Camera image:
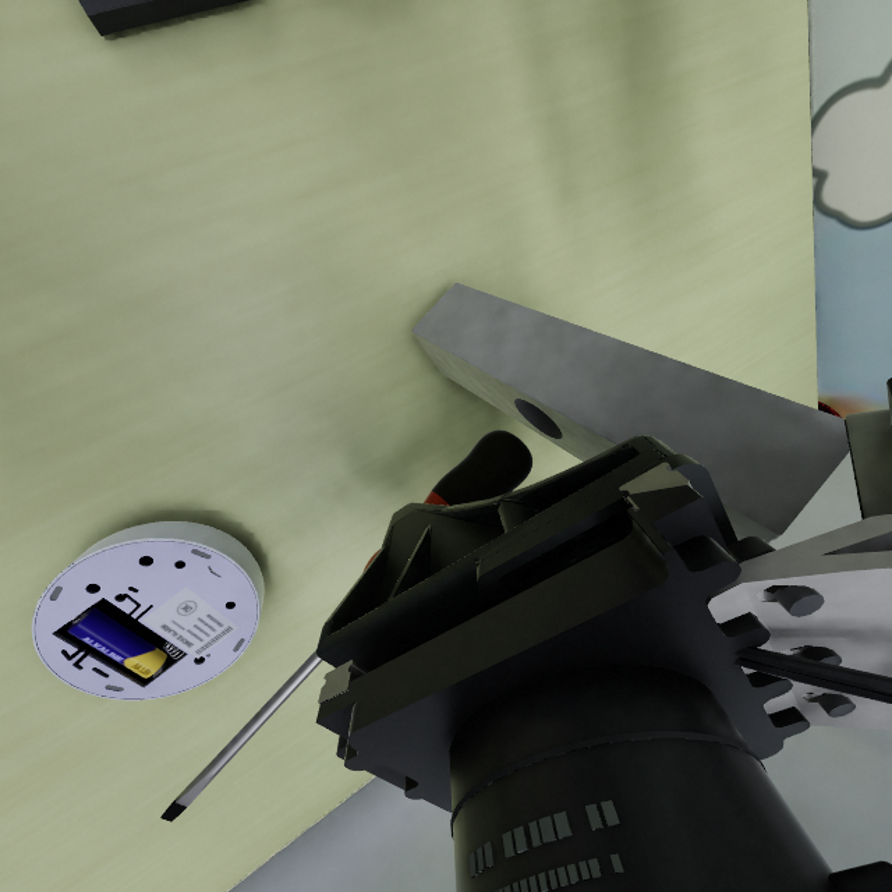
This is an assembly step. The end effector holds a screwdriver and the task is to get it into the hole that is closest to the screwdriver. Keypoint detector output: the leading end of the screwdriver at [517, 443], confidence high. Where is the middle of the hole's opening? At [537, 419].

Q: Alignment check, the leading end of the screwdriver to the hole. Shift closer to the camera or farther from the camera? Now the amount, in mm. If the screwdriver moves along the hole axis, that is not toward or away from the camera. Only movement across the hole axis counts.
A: Hard to tell from this view: probably between 7.0 mm closer and 4.0 mm farther. A closer look or another angle would help.
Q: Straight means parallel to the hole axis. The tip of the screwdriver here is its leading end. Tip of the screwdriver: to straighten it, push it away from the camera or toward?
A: Toward
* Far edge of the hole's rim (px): [532, 425]
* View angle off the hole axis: 74°
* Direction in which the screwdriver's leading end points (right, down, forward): [0.69, -0.69, 0.23]
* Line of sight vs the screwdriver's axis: 69°
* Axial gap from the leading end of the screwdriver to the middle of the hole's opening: 16.3 mm
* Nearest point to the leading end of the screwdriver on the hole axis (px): [516, 442]
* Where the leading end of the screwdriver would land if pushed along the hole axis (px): [538, 419]
